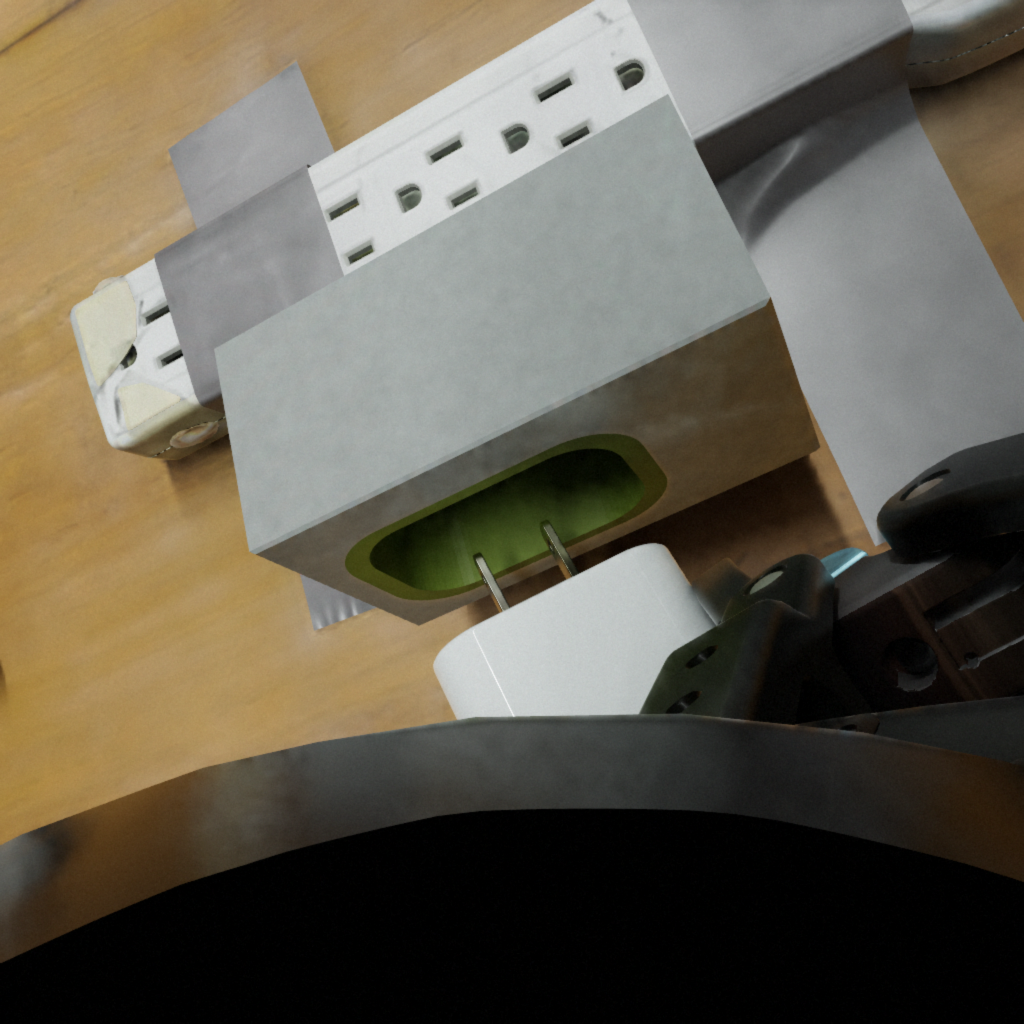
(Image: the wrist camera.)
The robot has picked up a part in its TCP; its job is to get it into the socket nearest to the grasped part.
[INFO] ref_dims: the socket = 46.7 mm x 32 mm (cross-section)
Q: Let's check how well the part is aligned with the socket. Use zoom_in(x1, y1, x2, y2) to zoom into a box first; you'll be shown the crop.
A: zoom_in(260, 160, 810, 710)
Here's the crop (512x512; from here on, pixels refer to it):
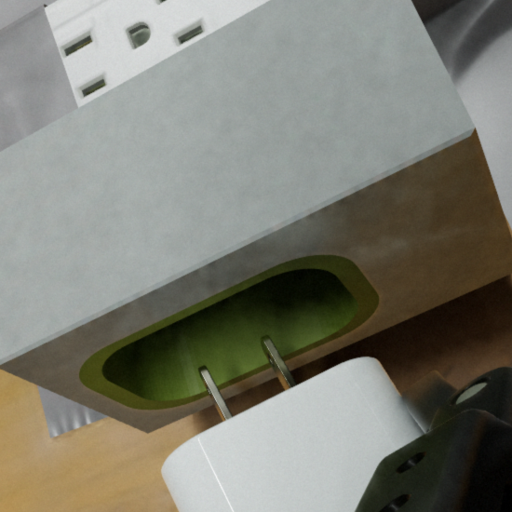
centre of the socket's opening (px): (232, 340)
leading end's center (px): (232, 354)
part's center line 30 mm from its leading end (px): (310, 495)
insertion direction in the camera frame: [-0.27, -0.86, 0.43]
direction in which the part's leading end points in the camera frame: [-0.44, -0.78, 0.44]
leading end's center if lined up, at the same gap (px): (236, 353)
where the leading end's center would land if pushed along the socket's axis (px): (228, 341)
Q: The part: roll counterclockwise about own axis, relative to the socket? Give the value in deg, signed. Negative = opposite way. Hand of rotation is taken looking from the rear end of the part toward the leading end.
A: -19
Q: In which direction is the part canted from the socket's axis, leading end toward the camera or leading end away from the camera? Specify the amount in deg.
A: away, 1 degree
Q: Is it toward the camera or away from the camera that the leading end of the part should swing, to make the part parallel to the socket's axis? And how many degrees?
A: toward, 1 degree
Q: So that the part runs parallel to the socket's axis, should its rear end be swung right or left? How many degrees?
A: left, 11 degrees
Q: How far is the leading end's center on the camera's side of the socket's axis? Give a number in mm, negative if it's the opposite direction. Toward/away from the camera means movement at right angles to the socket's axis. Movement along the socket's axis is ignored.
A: 0
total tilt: 11 degrees
